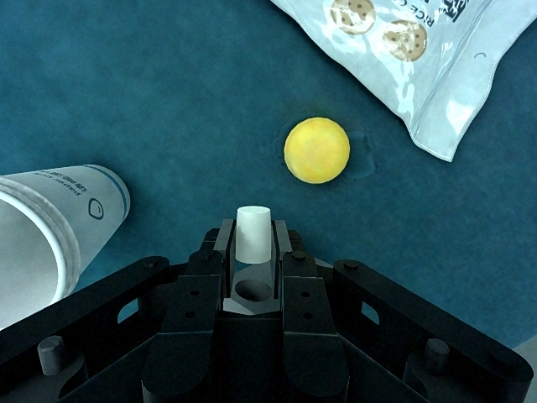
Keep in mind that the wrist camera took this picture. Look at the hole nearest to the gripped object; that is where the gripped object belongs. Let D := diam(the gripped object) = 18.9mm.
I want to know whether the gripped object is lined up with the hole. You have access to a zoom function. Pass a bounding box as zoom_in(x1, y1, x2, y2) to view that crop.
zoom_in(140, 150, 340, 350)
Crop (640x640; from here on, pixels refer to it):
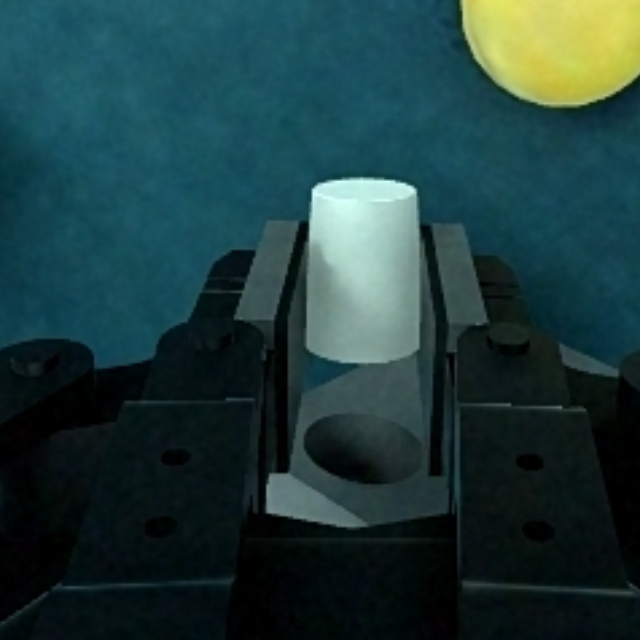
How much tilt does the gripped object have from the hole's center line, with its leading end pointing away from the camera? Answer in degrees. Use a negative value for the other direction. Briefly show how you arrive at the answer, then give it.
Leading end at (363, 340)
20 mm back along its center line: (364, 216)
If it were straight, that would be at (383, 222)
The difference has a component of 4.1 px farther from the camera
At about 2.27 px/mm, that's 4.1 / 2.27 = 1.8 mm
Its rear end leans asin(1.8 / 20) = 5° that way, so its leading end points closer to the camera
Answer: -5
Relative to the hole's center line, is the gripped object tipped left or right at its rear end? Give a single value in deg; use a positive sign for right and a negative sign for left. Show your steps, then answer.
Leading end at (363, 340)
20 mm back along its center line: (364, 216)
If it were straight, that would be at (383, 222)
The difference has a component of 20.0 px left
At about 6.59 px/mm, that's 20.0 / 6.59 = 3.0 mm
Its rear end leans asin(3.0 / 20) = 9° that way, so its leading end points right
Answer: -9
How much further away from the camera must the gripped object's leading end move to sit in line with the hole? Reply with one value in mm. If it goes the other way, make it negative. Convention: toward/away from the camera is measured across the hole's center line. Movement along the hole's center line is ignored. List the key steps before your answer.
Leading end at (363, 340), hole at (364, 446)
Gap along the axis ≈ 30.3 mm
Pushed straight in, it lands at (334, 504)
Its miss has a component of 61.9 px closer to the camera
Scale that way ≈ 3.38 px/mm
Offset = 61.9 / 3.38 = 18.3 mm
Answer: 18.3
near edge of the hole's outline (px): (358, 482)
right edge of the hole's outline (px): (424, 457)
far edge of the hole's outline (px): (369, 414)
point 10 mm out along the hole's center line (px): (372, 398)
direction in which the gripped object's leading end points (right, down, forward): [-0.02, 0.98, 0.19]
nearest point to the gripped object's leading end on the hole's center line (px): (391, 296)
